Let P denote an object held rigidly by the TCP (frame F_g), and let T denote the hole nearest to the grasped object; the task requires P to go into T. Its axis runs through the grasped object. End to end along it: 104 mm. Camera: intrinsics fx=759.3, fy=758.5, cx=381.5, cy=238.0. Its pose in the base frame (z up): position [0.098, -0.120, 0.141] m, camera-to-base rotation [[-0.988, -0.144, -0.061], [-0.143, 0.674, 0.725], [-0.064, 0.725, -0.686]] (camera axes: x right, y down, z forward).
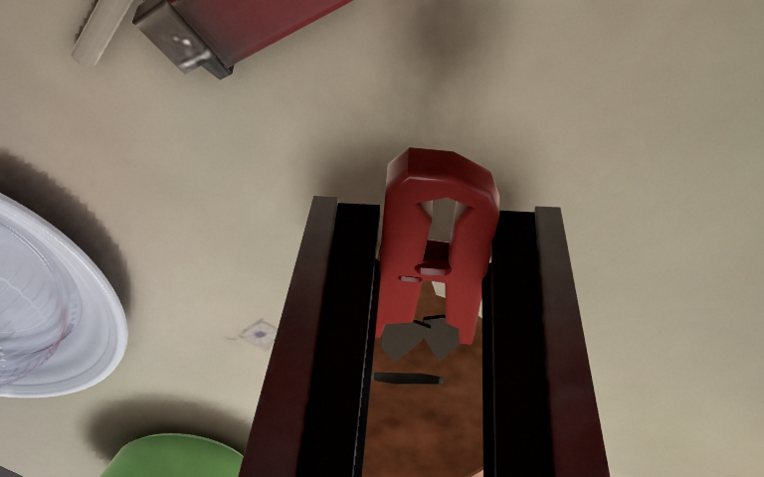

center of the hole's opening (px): (407, 378)
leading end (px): (416, 361)
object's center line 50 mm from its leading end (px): (428, 297)
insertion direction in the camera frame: [-0.06, 0.68, 0.73]
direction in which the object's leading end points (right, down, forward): [-0.01, 0.42, 0.91]
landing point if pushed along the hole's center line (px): (410, 395)
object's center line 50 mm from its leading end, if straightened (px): (438, 234)
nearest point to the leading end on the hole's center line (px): (412, 343)

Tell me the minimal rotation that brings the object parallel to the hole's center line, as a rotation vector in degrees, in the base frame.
[19, 2, -2]

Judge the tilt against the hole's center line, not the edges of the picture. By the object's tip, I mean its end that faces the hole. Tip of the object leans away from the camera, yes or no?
Yes

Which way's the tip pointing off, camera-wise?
Away from the camera.

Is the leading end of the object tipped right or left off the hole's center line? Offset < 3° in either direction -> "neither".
neither

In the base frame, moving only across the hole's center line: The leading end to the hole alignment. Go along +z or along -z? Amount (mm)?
-z, 5.6 mm

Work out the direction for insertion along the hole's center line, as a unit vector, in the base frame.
[-0.08, 1.00, 0.00]

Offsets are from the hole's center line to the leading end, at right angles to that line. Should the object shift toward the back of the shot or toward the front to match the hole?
Toward the back
